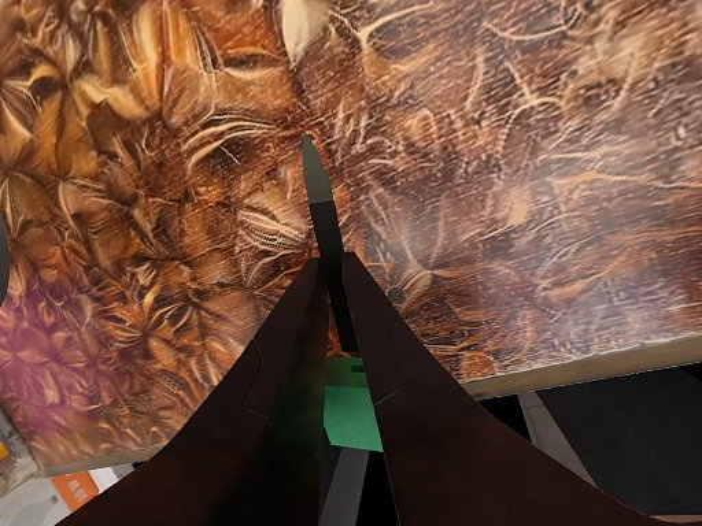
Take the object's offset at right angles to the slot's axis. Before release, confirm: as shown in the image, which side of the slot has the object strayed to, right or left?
Left
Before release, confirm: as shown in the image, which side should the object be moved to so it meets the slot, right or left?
Right
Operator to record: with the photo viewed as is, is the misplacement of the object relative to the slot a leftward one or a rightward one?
Leftward
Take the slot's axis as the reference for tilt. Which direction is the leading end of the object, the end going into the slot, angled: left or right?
left
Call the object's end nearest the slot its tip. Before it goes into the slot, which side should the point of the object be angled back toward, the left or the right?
It should be angled back toward the right.
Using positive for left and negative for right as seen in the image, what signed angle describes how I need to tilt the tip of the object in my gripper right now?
-2°
